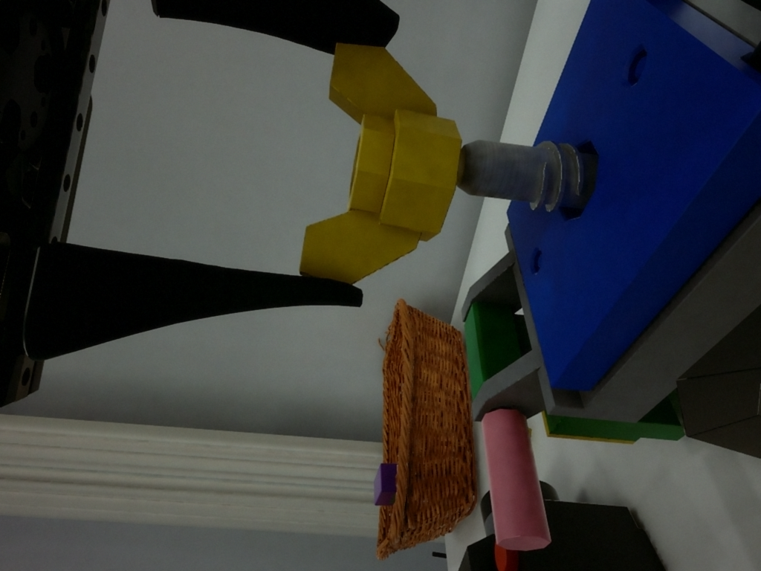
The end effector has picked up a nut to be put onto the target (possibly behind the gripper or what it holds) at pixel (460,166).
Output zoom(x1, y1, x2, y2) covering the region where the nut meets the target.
zoom(320, 90, 550, 320)
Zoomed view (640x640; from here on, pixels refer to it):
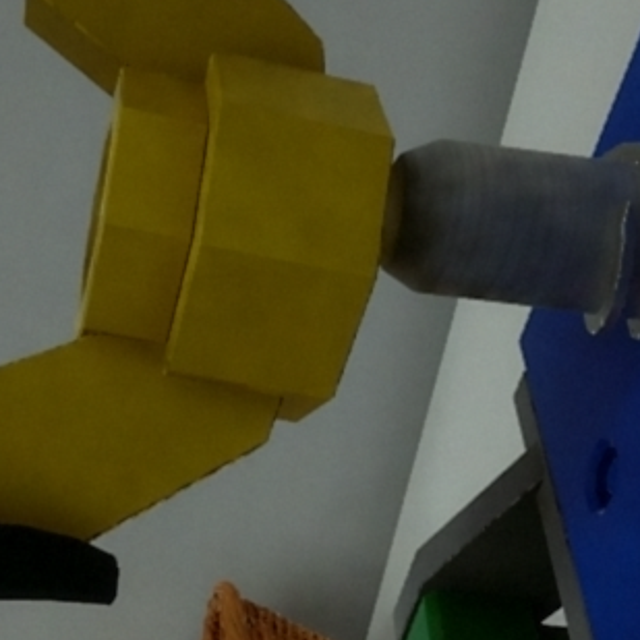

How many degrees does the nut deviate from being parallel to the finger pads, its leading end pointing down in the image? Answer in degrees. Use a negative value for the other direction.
1

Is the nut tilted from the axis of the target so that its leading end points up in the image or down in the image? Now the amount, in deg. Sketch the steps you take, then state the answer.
Leading end at (339, 261)
30 mm back along its center line: (68, 208)
If it were straight, that would be at (65, 228)
The difference has a component of 20.4 px up in the image
At about 9.63 px/mm, that's 20.4 / 9.63 = 2.1 mm
Its rear end leans asin(2.1 / 30) = 4° that way, so its leading end points down in the image
Answer: 4 degrees down

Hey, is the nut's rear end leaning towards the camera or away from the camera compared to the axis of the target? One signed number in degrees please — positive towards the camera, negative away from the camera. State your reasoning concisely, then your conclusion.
If it were straight, the nut would be seen about 81° from end-on
It's seen about 77° from end-on
Its rear end leans 81 - 77 = 4° towards the camera, so its leading end points away from the camera
Answer: 4

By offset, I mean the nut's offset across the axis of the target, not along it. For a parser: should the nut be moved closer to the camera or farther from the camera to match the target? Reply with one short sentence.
It should be moved closer to the camera.

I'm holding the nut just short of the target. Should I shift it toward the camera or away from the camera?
I should shift it toward the camera.
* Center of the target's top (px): (390, 212)
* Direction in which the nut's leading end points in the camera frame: [0.98, 0.16, 0.14]
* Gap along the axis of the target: 4.1 mm
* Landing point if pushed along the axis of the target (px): (375, 266)
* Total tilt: 6 degrees
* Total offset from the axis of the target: 6.6 mm
